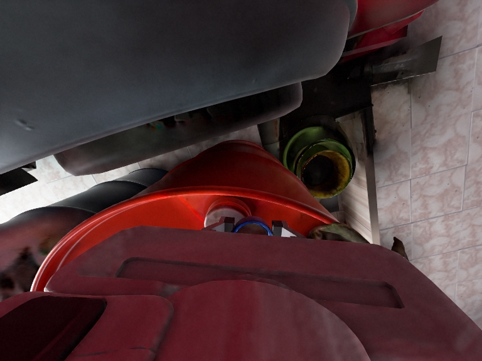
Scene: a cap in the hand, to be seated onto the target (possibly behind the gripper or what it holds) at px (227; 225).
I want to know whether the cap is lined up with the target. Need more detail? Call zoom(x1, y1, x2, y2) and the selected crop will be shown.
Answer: zoom(180, 150, 320, 290)
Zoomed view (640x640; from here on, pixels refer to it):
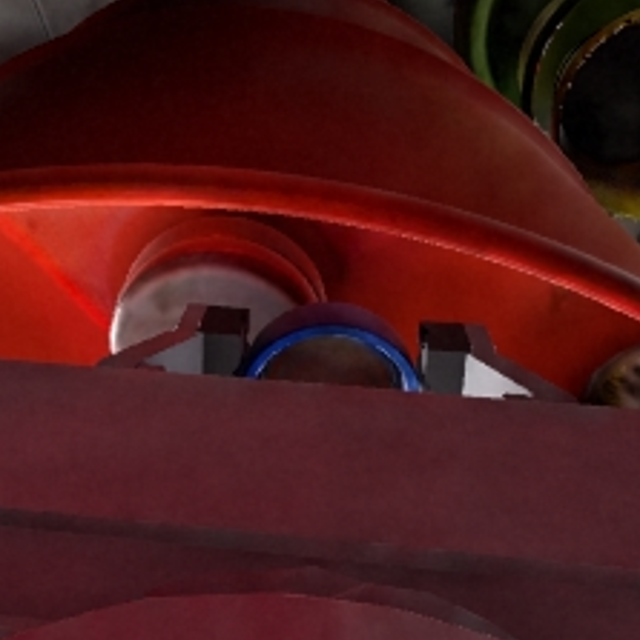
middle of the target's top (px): (217, 347)
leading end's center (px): (327, 374)
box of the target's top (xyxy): [109, 251, 322, 436]
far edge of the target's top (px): (215, 437)
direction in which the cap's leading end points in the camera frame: [0.01, -0.30, 0.96]
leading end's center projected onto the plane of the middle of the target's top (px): (325, 350)
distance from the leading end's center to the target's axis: 27.1 mm
